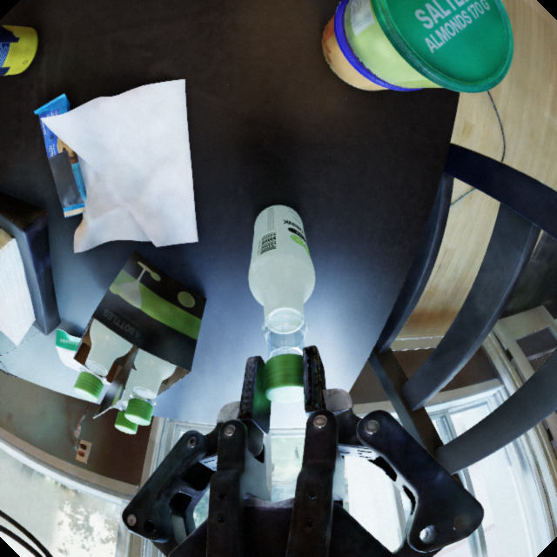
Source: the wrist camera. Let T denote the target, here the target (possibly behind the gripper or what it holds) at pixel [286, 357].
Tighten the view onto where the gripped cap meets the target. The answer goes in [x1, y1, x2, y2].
[240, 320, 340, 420]
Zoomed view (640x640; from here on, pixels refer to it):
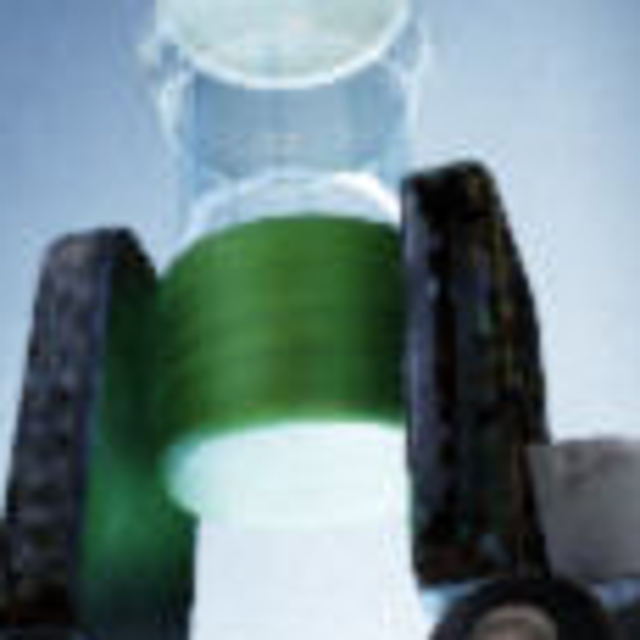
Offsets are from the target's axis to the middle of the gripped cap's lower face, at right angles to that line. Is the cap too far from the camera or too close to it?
Too far from the camera, by 2.4 mm.
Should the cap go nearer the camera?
Yes
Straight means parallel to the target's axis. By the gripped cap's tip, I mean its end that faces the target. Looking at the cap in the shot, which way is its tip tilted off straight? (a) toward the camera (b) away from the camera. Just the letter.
a
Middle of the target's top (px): [297, 238]
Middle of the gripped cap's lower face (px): [305, 290]
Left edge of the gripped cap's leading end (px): [153, 295]
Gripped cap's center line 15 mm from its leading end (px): [311, 451]
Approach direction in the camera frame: [-0.03, -0.60, 0.80]
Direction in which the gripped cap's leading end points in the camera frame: [-0.01, -0.65, 0.76]
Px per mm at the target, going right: 11.9
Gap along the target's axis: 3.7 mm
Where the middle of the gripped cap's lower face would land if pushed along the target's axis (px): [303, 254]
